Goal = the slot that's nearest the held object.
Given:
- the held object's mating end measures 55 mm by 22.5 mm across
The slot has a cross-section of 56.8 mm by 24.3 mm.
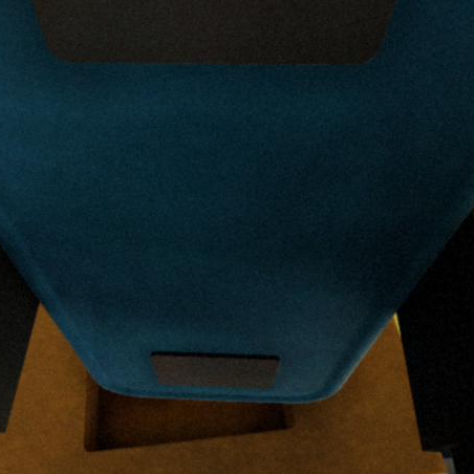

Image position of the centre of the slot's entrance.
[187, 394]
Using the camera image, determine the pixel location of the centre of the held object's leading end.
[217, 359]
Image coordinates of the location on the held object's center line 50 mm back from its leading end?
[216, 229]
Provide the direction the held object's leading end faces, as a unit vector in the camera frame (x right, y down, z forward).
[0.02, 0.55, 0.83]
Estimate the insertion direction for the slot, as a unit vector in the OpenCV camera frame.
[0.01, 0.48, 0.88]
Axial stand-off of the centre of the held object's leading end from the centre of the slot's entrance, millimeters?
Hard to tell when looking along the axis: probably 11 to 24 mm. A side view would help.
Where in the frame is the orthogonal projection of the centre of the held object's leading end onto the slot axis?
[184, 381]
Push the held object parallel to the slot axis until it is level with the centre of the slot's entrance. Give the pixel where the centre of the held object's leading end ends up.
[216, 374]
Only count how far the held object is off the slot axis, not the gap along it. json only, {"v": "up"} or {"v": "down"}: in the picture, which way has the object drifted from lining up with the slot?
{"v": "up"}
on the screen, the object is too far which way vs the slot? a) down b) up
b
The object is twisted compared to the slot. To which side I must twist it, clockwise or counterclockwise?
Counterclockwise
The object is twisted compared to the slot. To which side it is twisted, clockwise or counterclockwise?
Clockwise
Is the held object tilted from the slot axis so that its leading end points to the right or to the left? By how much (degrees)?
0°
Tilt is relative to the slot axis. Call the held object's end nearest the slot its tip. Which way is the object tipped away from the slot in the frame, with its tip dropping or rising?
dropping
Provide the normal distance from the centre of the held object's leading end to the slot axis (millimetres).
10.1 mm
